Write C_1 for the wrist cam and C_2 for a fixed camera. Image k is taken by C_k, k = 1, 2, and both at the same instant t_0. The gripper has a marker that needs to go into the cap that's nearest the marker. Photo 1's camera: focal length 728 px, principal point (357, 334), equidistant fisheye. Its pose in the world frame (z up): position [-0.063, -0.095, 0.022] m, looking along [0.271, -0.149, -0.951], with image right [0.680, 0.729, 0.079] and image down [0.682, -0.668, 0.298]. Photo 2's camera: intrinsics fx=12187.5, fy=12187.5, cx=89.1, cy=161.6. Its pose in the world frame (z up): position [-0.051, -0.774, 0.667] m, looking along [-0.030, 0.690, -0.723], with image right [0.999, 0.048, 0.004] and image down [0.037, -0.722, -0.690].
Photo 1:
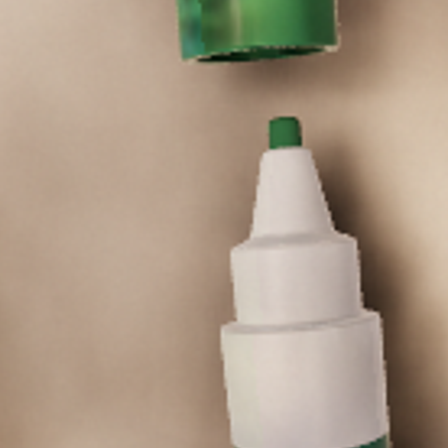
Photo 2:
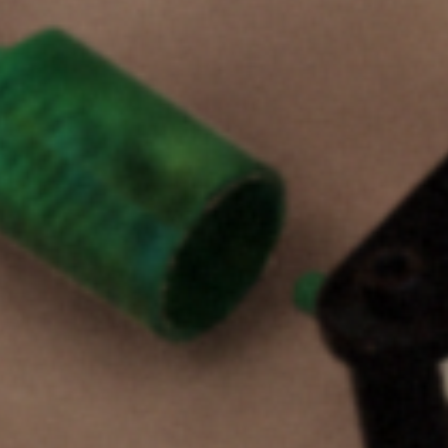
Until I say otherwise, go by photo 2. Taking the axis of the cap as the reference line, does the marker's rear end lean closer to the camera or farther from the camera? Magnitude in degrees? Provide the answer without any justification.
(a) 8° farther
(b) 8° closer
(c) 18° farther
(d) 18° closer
b
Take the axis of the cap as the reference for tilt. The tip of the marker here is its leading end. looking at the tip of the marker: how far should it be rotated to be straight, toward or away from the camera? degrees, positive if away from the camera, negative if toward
-8°
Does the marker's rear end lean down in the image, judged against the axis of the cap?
No
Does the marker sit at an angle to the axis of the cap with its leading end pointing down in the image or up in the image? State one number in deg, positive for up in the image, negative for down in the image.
-6
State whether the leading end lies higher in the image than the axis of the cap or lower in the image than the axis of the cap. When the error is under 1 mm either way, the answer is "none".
Higher
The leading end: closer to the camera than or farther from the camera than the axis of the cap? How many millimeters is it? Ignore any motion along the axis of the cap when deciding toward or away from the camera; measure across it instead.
Farther, 1 mm
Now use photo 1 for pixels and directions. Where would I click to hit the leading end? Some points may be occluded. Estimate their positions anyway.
(283, 118)
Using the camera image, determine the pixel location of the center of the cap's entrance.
(260, 55)
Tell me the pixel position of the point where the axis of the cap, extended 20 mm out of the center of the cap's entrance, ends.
(276, 236)
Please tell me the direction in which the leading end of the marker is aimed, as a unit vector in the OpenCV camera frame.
[-0.08, -0.99, -0.13]
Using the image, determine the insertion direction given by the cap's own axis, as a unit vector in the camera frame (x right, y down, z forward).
[-0.07, -0.95, -0.31]
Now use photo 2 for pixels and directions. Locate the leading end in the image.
(302, 287)
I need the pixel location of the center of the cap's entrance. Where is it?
(221, 256)
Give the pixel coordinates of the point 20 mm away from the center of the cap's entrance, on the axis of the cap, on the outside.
(407, 376)
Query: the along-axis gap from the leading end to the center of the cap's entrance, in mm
7 mm
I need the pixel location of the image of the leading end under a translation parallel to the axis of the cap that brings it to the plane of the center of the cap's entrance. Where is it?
(237, 245)
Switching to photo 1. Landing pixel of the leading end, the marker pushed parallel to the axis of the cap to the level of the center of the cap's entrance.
(278, 53)
